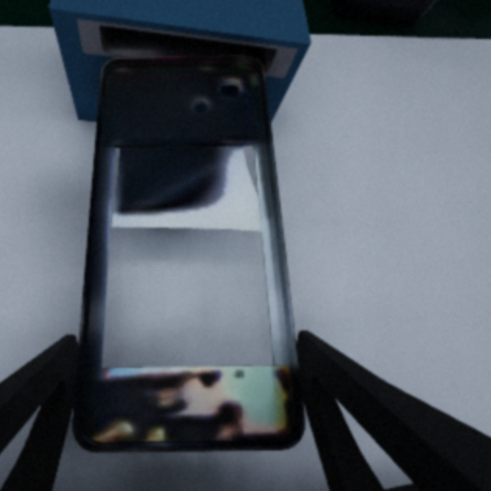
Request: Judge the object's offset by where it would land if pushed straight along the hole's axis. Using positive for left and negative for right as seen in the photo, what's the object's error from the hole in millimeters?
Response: +3.2 mm
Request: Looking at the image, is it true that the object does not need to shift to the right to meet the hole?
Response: No
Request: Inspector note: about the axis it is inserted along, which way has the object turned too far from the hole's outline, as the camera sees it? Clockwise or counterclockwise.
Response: counterclockwise
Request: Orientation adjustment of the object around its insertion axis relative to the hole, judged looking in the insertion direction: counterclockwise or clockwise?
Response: clockwise
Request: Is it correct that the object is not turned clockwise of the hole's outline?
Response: Yes
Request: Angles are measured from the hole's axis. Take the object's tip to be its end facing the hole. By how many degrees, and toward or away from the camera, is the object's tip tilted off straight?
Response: 4 degrees, toward the camera.
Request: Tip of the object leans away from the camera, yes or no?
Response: No
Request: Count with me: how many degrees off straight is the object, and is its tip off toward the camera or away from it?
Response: 4 degrees, toward the camera.
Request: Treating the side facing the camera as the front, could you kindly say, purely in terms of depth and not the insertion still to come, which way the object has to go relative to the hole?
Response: Toward the front
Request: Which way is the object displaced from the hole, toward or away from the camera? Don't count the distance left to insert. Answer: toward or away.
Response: away
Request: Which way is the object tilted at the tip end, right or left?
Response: Left
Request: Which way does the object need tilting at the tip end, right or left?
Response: Right
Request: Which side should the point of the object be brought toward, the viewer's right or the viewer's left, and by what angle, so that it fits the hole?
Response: The viewer's right, 2°
